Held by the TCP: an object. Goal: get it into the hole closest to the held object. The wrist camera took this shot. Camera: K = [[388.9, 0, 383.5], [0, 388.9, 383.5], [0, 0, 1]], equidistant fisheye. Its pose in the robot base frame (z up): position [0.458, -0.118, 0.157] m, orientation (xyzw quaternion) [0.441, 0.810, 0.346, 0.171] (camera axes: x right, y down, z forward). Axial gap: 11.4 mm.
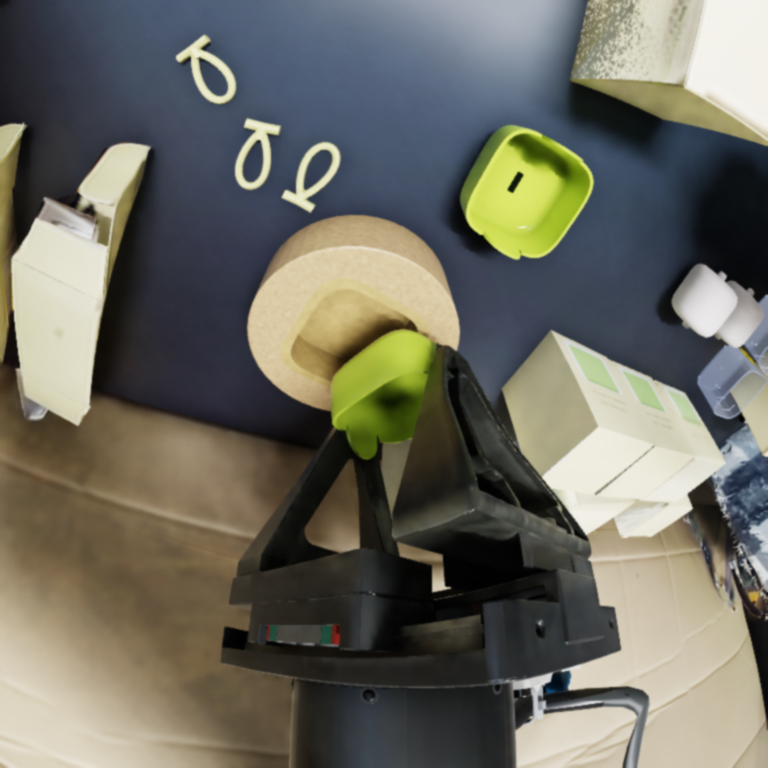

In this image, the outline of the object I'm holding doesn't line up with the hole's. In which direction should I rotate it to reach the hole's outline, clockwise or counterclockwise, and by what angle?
Counterclockwise, 11°.

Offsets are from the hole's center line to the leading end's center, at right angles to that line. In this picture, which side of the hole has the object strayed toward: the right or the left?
It has strayed toward the right.

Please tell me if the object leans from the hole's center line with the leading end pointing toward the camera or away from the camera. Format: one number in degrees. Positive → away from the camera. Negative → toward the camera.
-11

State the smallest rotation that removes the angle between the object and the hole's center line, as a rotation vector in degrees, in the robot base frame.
[12, -5, 0]

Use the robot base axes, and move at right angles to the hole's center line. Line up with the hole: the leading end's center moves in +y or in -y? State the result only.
-y

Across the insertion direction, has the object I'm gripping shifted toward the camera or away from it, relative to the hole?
It has shifted away from the camera.

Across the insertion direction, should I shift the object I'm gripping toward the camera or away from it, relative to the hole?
I should shift it toward the camera.

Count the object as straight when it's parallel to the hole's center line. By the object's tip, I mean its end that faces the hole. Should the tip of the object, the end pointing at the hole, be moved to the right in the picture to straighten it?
Yes

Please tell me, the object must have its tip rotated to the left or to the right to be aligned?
To the right.

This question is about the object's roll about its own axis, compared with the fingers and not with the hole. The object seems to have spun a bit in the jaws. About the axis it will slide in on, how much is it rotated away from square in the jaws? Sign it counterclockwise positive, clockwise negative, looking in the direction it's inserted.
-2°

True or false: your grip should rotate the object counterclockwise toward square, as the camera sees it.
True

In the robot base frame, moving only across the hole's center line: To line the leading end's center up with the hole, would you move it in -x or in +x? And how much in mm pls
7.5 mm +x
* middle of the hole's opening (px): (352, 344)
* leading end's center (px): (393, 366)
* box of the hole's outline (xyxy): [290, 288, 417, 390]
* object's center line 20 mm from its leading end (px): (402, 409)
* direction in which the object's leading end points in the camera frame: [-0.15, -0.82, 0.55]
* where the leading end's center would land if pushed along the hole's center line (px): (392, 347)
